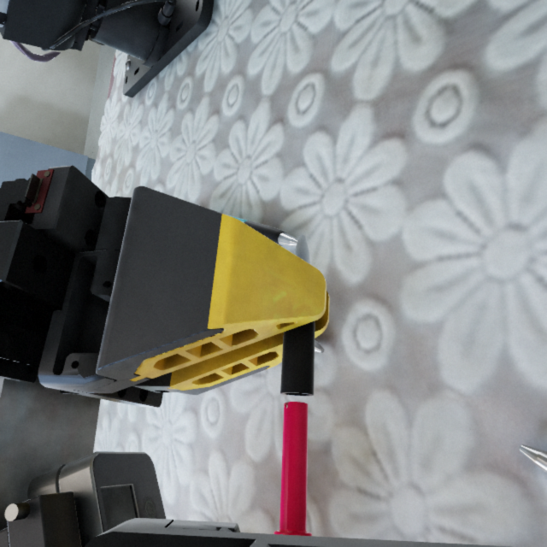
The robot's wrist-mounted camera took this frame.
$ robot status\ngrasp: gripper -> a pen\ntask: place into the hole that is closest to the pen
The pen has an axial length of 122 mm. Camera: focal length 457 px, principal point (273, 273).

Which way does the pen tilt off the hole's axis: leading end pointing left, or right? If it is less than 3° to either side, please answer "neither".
neither

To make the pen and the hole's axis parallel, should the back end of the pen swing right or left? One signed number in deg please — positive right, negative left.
-1

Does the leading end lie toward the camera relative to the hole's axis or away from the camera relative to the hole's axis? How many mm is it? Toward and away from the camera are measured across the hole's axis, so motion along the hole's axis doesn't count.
Can't tell exactly from this view: probably between 8 mm toward and 6 mm away. A closer look or another angle would help.

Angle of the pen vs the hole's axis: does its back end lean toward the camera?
Yes

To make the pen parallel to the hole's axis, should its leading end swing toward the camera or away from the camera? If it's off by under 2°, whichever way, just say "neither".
Toward

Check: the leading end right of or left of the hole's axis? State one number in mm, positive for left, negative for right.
0
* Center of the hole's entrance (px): (297, 394)
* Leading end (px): (296, 404)
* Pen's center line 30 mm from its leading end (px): (293, 511)
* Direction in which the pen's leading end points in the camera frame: [0.05, -0.89, 0.46]
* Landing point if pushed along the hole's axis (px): (296, 394)
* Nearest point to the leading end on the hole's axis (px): (296, 404)
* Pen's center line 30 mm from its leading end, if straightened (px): (292, 510)
